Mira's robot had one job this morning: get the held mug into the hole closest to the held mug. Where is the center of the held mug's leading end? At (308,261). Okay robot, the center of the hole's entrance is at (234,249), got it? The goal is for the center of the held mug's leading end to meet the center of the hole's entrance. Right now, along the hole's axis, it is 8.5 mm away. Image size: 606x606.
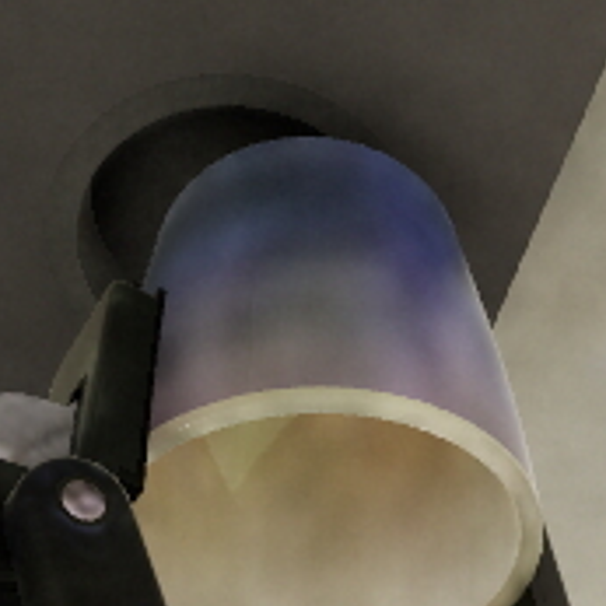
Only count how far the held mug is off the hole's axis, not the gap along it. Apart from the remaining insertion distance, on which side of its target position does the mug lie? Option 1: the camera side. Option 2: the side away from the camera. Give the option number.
1

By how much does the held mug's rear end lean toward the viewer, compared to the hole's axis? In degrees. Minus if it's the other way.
-4

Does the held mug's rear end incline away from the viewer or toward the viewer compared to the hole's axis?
away
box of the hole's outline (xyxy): [77, 106, 387, 369]
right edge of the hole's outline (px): (387,250)
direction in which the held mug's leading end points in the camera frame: [-0.05, -0.63, 0.78]
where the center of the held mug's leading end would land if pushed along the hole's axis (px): (306,237)
